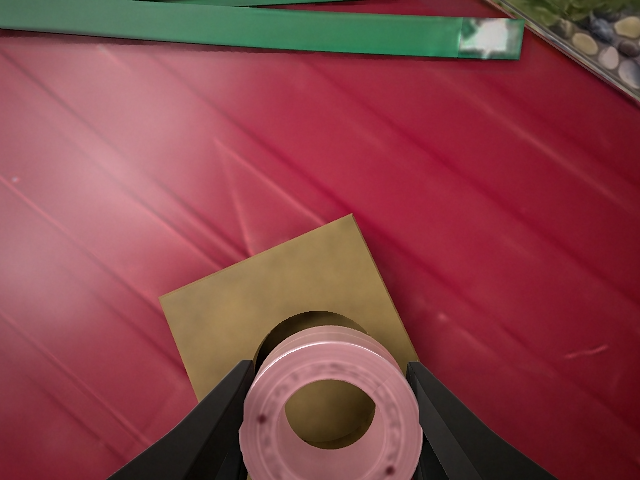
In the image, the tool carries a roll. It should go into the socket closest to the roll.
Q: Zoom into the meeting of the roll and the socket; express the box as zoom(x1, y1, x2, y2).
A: zoom(180, 200, 460, 480)
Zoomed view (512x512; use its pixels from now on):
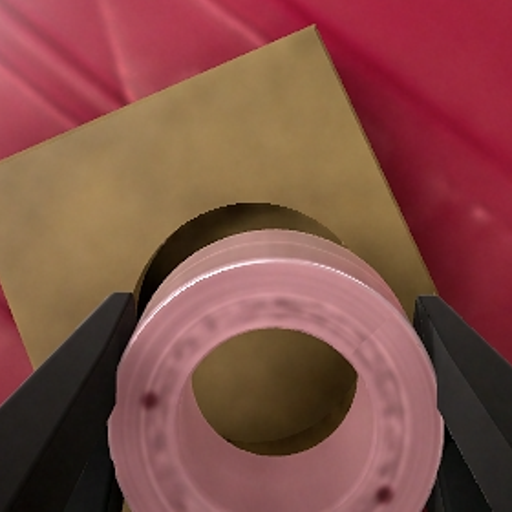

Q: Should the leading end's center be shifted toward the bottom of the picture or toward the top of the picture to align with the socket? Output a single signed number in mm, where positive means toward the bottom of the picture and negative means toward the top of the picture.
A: -2

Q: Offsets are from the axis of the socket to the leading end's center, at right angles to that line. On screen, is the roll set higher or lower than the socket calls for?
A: lower

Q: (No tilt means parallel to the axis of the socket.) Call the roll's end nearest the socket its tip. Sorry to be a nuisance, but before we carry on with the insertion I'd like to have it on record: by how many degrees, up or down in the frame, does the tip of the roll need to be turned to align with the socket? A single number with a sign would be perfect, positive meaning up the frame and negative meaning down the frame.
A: -8°

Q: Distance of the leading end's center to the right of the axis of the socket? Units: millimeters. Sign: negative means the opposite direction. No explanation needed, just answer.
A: 3

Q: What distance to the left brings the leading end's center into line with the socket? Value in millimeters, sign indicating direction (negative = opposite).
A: 3
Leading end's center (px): [274, 371]
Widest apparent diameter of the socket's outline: 261 px
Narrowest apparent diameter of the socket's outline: 251 px
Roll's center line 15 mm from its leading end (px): [275, 421]
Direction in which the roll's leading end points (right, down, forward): [0.02, -0.01, 1.00]
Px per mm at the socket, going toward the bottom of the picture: 6.2

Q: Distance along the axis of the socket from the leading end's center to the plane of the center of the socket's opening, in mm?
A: Hard to tell from nearly end-on: roughly 12 to 26 mm. A side view would help.
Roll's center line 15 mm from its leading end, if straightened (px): [277, 404]
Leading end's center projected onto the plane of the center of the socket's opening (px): [271, 343]
